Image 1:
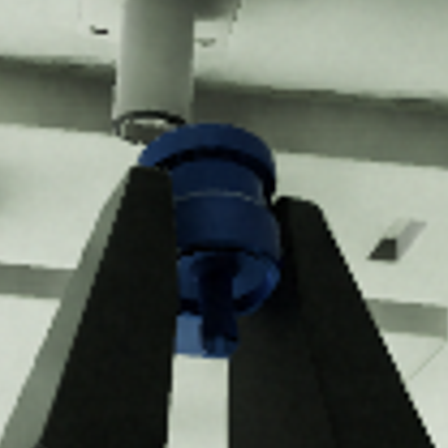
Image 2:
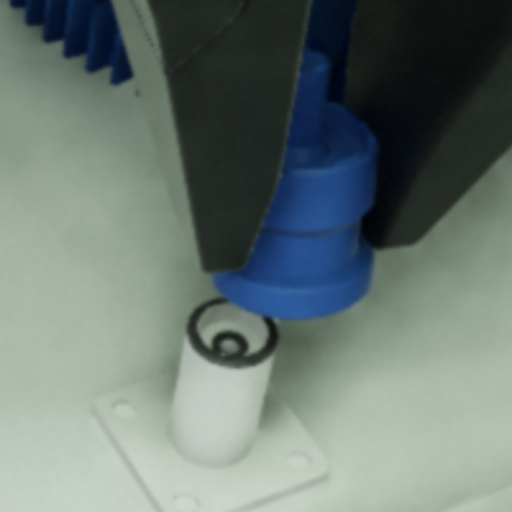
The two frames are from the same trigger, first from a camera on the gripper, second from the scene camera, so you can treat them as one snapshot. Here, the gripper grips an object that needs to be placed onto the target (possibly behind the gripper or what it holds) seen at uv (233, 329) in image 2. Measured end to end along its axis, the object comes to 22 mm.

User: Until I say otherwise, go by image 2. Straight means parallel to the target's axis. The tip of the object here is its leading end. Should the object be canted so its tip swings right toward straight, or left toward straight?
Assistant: Left
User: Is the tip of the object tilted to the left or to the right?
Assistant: The tip is tilted to the right.
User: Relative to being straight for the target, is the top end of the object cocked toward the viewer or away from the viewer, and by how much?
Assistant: Away from the viewer, 15°
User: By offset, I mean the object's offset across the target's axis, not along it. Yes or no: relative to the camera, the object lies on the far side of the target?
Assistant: Yes
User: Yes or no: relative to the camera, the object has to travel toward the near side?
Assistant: Yes
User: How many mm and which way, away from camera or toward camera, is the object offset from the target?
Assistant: 4.3 mm away from the camera.
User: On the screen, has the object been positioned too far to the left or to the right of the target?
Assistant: It has been positioned too far to the right.
